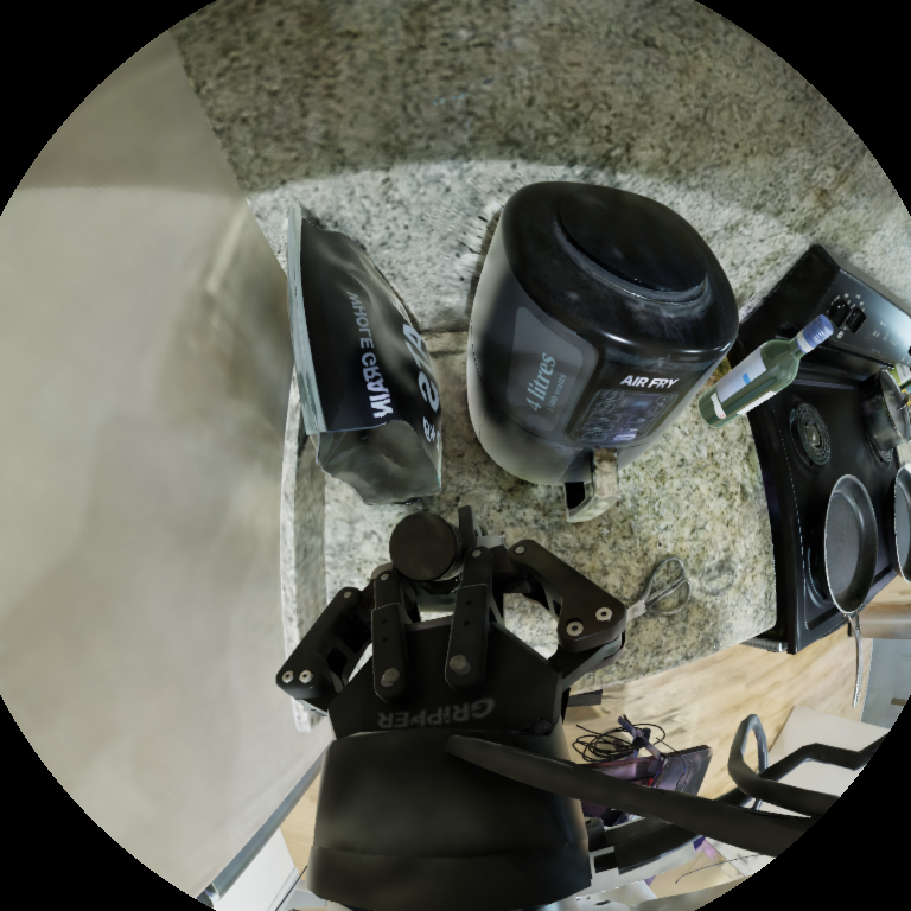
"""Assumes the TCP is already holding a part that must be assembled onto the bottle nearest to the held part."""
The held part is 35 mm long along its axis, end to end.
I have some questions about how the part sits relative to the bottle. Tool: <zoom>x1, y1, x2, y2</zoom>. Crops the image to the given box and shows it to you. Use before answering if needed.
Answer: <zoom>380, 470, 530, 620</zoom>
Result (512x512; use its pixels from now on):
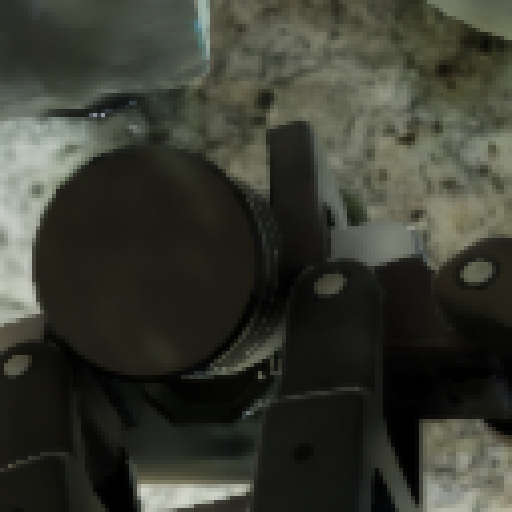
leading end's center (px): (208, 276)
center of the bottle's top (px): (199, 354)
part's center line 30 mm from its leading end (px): (154, 264)
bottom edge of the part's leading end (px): (207, 375)
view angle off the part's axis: 13.8°
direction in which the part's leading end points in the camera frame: [0.19, 0.31, 0.93]
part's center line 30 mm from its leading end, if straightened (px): (195, 271)
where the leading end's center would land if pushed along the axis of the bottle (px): (214, 277)

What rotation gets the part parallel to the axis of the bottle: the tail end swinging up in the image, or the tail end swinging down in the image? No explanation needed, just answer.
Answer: down

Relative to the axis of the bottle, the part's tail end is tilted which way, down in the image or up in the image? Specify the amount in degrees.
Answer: up, 1.8°

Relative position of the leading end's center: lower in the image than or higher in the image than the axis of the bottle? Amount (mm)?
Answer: higher, 13.0 mm

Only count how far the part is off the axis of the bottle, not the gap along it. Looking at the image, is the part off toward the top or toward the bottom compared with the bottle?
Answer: It's off toward the top of the image.
